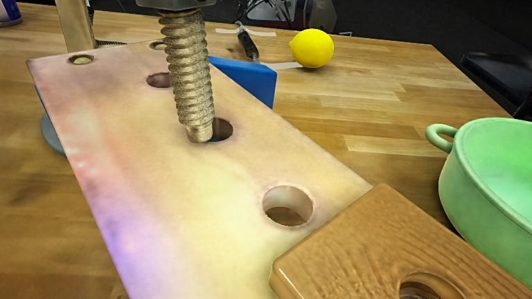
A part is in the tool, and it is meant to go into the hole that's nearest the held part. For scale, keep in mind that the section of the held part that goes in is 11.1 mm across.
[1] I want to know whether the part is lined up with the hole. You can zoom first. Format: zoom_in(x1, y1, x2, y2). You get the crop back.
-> zoom_in(60, 0, 280, 220)
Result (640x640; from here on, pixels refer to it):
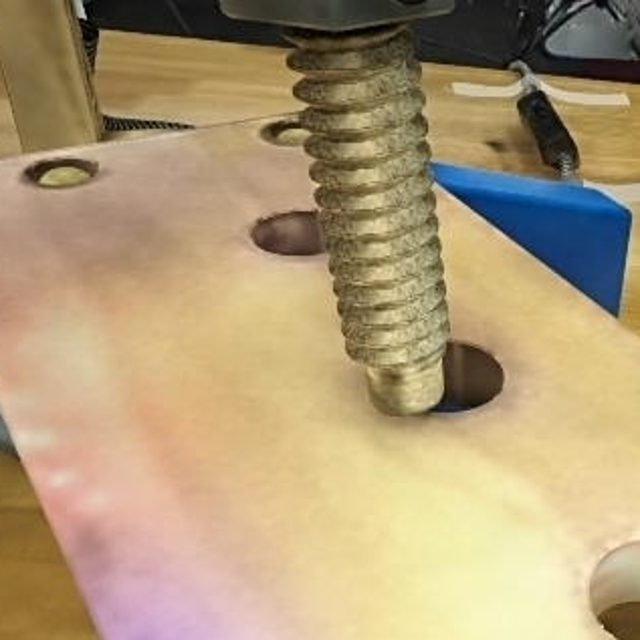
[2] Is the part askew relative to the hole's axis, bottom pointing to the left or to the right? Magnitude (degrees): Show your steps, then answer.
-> Bottom at (407, 397)
30 mm back along its center line: (366, 138)
If it were straight, that would be at (391, 143)
The difference has a component of 26.0 px to the left
At about 11.23 px/mm, that's 26.0 / 11.23 = 2.3 mm
Its rear end leans asin(2.3 / 30) = 4° that way, so its bottom points to the right
Final answer: 4° right
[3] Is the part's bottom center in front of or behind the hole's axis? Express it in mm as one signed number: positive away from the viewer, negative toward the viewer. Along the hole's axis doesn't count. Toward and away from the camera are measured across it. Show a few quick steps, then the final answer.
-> Bottom at (407, 397), hole at (445, 373)
Gap along the axis ≈ 0.9 mm
Pushed straight in, it lands at (408, 403)
Its miss has a component of 28.4 px toward the viewer
Scale that way ≈ 5.22 px/mm
Offset = 28.4 / 5.22 = 5.4 mm
Final answer: -5.4
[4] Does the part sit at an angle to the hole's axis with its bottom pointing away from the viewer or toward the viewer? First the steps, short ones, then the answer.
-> Bottom at (407, 397)
30 mm back along its center line: (366, 138)
If it were straight, that would be at (391, 143)
The difference has a component of 5.5 px away from the viewer
At about 4.4 px/mm, that's 5.5 / 4.4 = 1.2 mm
Its rear end leans asin(1.2 / 30) = 2° that way, so its bottom points toward the viewer
Final answer: Toward
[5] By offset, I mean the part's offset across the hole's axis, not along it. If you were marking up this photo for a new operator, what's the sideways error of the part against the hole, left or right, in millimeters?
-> Left, 4.5 mm
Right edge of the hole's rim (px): (504, 372)
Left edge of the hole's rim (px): (385, 375)
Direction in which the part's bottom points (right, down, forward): [-0.02, 0.77, 0.64]
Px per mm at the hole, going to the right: 8.4
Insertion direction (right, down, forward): [-0.10, 0.75, 0.65]
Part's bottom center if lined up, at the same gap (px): (445, 368)
